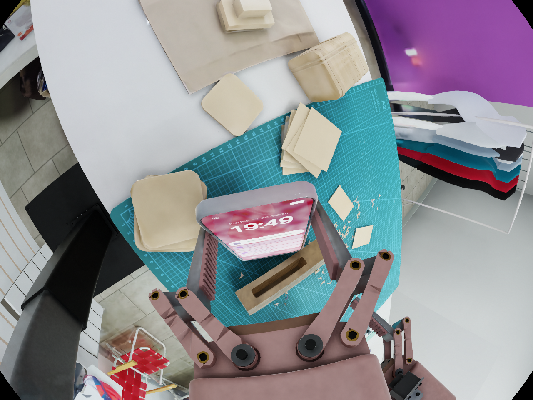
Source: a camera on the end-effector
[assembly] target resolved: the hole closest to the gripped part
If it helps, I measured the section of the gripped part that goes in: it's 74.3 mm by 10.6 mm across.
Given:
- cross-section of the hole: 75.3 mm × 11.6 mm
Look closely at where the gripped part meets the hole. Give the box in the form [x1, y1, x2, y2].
[180, 100, 400, 320]
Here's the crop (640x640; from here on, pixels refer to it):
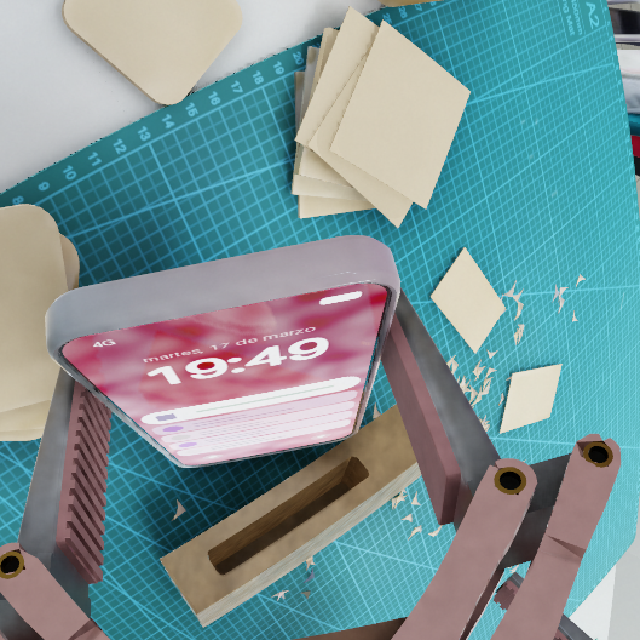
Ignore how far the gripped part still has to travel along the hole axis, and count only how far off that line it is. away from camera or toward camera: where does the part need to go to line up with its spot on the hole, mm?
toward camera, 26.3 mm
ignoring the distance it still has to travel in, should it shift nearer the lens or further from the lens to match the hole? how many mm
nearer the lens, 26.3 mm
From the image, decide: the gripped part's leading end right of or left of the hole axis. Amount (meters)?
left, 0.0144 m
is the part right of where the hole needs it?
no
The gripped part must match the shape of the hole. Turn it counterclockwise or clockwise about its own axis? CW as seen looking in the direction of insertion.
counterclockwise
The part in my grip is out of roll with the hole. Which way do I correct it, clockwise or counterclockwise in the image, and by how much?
Counterclockwise, by 25°.
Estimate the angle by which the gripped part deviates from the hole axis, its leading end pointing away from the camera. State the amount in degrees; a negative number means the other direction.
12
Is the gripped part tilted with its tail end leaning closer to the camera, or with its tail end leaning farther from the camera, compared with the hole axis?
closer
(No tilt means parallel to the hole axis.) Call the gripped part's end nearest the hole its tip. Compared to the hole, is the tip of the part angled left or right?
Right.
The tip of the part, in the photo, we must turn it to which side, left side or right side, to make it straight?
left
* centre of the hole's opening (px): [290, 514]
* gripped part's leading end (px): [266, 443]
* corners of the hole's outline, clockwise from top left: [204, 553], [354, 454], [371, 474], [220, 576]
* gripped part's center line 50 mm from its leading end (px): [256, 413]
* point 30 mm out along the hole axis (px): [296, 491]
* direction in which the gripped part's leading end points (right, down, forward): [0.09, 0.43, 0.90]
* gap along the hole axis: 0.0075 m
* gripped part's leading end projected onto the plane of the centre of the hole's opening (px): [266, 450]
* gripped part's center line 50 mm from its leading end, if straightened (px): [272, 386]
